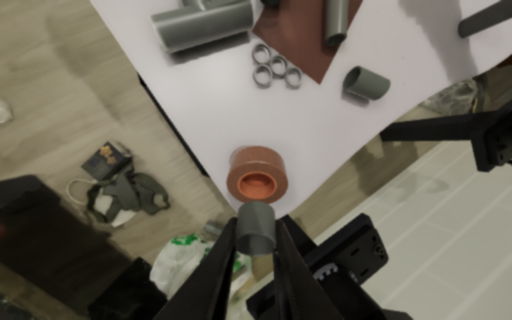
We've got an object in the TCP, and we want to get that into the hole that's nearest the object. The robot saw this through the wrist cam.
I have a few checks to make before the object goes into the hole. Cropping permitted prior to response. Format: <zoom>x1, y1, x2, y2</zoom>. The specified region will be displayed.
<zoom>190, 130, 320, 260</zoom>
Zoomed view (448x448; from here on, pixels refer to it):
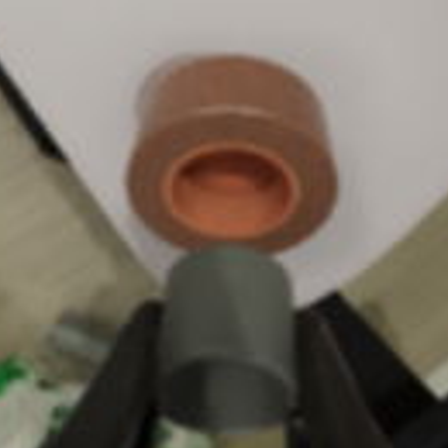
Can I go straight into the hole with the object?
No. Swing the object's tail end 4° away from the viewer, pivoting on its leading end. Then slide it straight in.
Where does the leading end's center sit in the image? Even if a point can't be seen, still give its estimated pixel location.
(228, 288)
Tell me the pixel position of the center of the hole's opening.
(231, 194)
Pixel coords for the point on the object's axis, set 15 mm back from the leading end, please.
(225, 358)
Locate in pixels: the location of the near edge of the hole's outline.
(232, 148)
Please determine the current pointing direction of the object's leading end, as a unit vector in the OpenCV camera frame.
[0.04, -0.53, 0.85]
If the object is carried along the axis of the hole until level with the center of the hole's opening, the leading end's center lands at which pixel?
(232, 194)
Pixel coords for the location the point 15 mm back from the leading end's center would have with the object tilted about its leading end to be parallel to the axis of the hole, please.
(225, 362)
